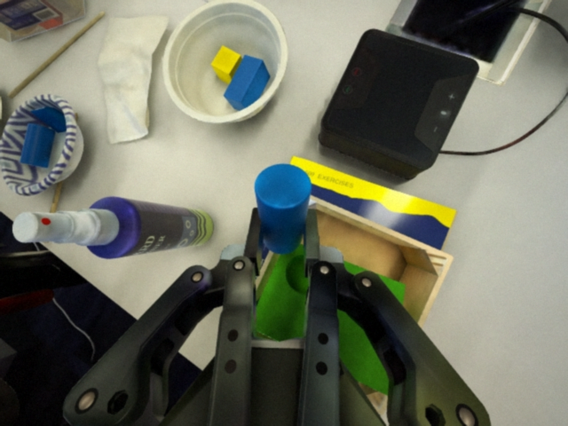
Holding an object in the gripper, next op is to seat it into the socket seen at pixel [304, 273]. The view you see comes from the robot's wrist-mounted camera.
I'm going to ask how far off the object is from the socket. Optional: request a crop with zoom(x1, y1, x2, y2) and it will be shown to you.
zoom(170, 120, 370, 320)
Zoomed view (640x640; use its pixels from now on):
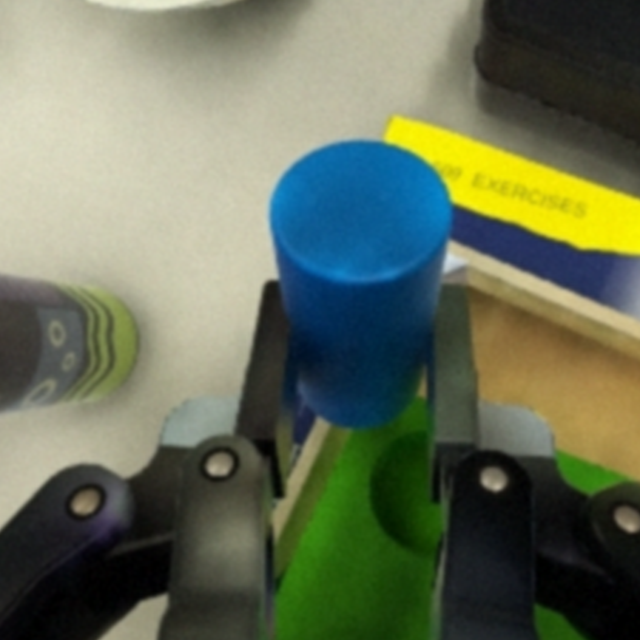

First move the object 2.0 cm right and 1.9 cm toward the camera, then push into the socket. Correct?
Yes. It's already straight, so go ahead.

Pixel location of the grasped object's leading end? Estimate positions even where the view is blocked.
(359, 370)

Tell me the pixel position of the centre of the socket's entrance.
(430, 489)

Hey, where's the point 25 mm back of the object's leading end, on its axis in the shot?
(359, 314)

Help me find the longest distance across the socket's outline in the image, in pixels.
127

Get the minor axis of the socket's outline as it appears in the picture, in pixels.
121

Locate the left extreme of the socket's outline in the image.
(368, 481)

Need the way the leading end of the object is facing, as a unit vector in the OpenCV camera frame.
[-0.01, 0.53, 0.85]

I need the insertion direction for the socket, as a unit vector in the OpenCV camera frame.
[0.00, 0.52, 0.85]

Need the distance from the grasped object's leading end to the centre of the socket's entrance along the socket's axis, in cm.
2.2

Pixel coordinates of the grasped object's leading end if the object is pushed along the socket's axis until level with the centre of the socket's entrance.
(360, 407)

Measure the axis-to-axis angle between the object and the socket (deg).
1
